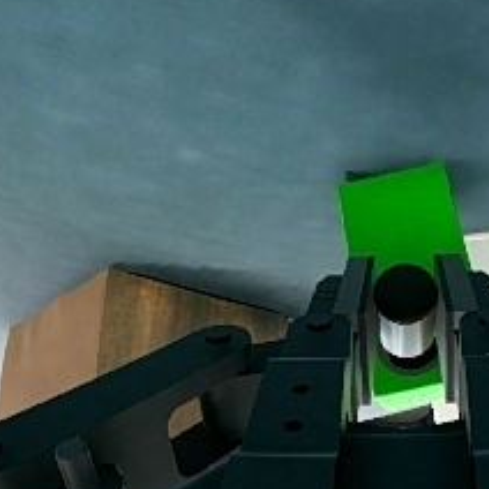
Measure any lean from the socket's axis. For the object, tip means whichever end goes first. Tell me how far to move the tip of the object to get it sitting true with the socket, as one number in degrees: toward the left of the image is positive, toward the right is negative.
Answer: -4°
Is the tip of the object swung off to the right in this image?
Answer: No.
